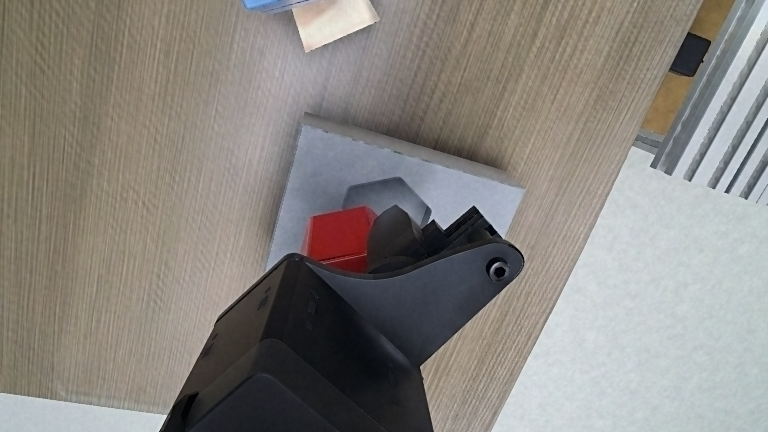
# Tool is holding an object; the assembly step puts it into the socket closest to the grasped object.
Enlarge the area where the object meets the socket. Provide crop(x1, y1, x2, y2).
crop(190, 122, 500, 432)
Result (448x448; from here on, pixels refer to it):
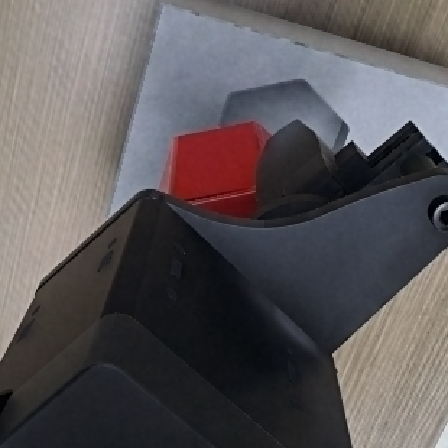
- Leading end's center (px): x=231, y=192
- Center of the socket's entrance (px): x=278, y=145
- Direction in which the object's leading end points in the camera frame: [-0.11, -0.37, 0.92]
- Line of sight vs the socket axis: 23 degrees
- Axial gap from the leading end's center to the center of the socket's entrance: 24.9 mm
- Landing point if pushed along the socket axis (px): x=228, y=156
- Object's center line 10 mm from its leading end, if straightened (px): x=233, y=208
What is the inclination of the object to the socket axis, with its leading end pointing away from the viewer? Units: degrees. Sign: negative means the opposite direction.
0
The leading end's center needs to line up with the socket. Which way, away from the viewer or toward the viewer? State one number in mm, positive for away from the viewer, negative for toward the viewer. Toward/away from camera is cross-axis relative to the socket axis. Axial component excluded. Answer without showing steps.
-0.7
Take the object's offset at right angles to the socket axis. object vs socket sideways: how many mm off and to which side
16.1 mm, left
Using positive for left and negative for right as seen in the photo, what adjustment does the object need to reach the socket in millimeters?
-16.1 mm
